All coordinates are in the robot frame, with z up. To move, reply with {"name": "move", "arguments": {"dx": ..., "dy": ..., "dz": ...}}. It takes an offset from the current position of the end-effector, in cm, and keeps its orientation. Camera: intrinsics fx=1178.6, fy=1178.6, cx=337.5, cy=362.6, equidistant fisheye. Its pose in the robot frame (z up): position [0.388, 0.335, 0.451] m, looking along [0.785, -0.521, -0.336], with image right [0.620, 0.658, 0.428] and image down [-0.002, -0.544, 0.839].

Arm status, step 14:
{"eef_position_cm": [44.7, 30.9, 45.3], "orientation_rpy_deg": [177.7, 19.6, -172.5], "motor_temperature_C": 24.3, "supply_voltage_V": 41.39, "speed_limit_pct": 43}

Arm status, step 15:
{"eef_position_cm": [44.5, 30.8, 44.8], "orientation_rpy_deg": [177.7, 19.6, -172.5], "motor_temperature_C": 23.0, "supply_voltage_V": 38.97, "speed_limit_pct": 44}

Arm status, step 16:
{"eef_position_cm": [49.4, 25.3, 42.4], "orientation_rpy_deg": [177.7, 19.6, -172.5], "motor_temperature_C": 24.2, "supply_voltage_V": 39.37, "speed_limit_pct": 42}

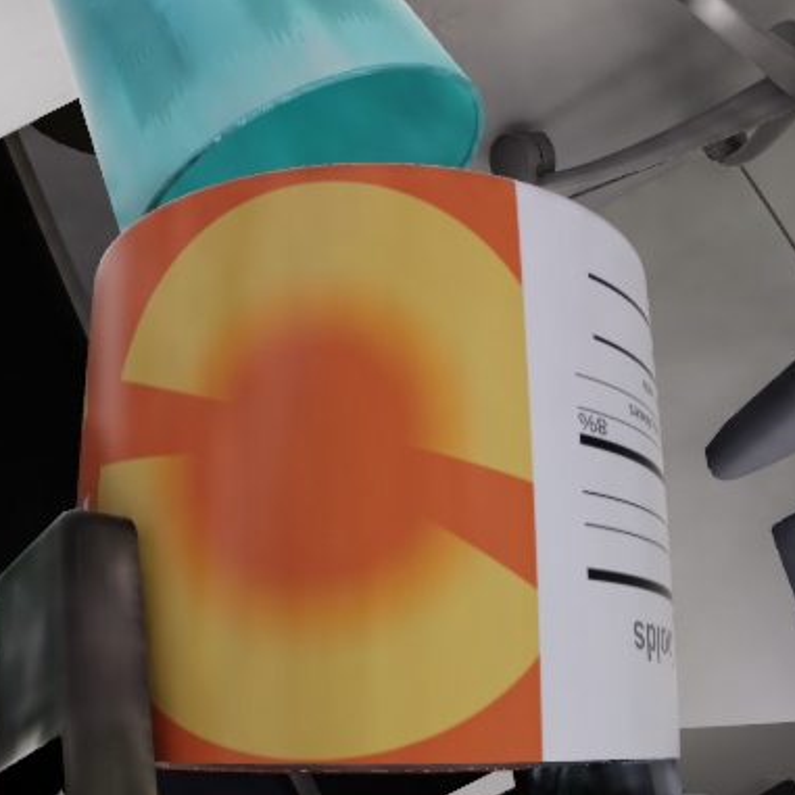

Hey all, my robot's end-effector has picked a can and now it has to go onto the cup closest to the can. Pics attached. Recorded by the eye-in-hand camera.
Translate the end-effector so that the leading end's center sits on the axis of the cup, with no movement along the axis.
{"name": "move", "arguments": {"dx": 0.0, "dy": -0.1, "dz": 0.0}}
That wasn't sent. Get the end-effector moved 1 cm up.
{"name": "move", "arguments": {"dx": 0.0, "dy": 0.0, "dz": 1.0}}
